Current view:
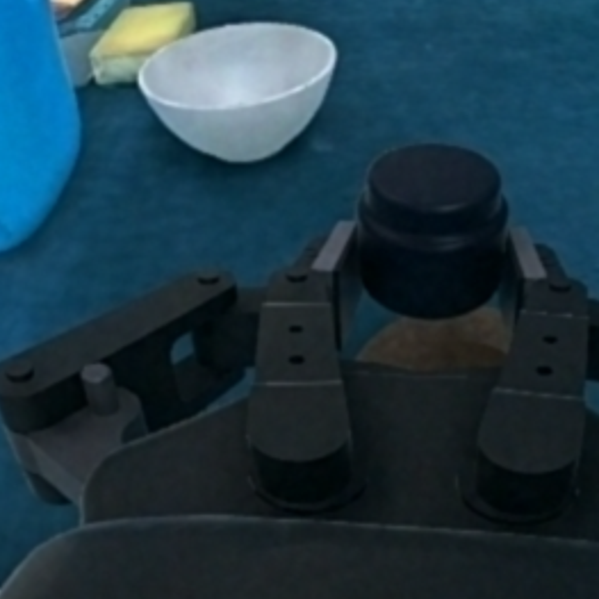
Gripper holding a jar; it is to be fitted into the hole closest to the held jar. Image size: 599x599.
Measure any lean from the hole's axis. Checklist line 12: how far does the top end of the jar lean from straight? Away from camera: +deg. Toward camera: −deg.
7°
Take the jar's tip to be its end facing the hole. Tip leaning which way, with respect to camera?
Toward the camera.
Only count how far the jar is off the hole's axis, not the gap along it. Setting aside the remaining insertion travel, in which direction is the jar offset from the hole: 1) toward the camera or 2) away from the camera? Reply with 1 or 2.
2
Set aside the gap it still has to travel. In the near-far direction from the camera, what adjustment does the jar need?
Move it nearer the camera.
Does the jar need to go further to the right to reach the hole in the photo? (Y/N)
Y
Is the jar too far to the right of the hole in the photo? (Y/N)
N
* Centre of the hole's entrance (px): (466, 393)
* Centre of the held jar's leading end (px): (430, 275)
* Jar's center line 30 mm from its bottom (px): (433, 186)
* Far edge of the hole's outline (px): (469, 341)
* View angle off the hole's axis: 31 degrees
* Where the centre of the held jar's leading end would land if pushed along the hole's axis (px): (428, 341)
